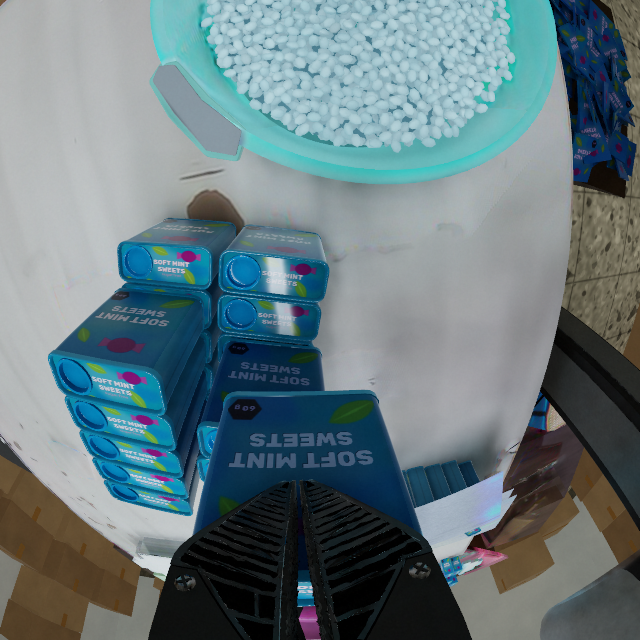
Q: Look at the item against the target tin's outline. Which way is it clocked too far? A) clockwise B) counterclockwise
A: B
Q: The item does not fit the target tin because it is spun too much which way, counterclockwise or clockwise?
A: counterclockwise
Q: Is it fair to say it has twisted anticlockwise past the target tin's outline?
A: Yes
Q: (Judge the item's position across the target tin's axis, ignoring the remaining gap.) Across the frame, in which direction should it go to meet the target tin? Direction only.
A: left
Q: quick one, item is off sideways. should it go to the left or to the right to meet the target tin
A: to the left
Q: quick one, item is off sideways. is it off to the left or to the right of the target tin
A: to the right
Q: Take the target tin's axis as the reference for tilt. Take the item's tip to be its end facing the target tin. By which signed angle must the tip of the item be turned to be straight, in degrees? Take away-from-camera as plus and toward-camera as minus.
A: -4°
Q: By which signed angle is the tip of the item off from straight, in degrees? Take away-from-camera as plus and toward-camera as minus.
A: +4°
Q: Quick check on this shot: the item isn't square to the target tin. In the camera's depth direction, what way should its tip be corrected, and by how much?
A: Toward the camera, 4°
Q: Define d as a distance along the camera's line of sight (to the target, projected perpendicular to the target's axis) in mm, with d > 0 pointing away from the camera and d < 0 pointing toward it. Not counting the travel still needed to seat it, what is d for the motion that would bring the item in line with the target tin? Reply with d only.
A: -6.1
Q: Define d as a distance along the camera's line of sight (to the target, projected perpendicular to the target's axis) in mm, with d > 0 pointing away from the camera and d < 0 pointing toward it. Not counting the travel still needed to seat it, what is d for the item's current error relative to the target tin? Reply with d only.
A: 6.1
